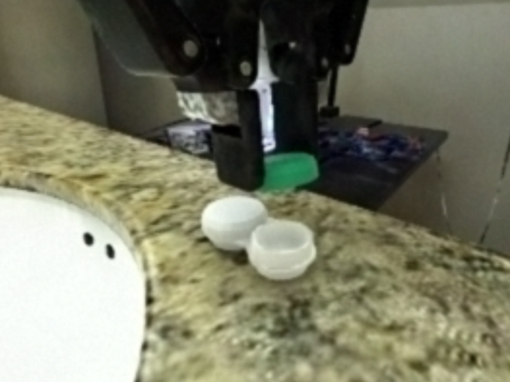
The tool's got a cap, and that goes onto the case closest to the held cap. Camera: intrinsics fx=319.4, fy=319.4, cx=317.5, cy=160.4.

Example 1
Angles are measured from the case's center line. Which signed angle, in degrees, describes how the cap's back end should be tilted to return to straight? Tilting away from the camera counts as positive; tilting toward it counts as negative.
-10°

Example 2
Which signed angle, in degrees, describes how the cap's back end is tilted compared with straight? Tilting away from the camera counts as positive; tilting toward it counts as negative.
+10°

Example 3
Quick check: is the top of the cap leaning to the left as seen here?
Yes.

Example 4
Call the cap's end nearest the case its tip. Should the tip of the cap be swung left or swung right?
It should be swung left.

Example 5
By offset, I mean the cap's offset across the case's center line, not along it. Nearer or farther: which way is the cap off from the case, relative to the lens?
Farther
